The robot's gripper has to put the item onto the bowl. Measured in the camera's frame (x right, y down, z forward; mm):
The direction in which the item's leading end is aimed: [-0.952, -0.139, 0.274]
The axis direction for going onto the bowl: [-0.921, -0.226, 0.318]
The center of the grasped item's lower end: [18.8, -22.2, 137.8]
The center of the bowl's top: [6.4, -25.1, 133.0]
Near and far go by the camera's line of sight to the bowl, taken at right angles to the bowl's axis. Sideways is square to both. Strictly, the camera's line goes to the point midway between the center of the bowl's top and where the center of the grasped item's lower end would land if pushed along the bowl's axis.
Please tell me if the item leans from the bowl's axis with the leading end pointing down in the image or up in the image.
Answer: Down

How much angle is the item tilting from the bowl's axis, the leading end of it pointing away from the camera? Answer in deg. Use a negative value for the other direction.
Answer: -4

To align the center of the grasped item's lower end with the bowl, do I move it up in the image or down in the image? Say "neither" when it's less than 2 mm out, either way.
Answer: neither

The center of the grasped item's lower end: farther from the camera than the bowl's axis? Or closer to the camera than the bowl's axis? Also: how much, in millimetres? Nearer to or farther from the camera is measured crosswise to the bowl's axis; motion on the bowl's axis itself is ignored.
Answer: 8.5 mm farther
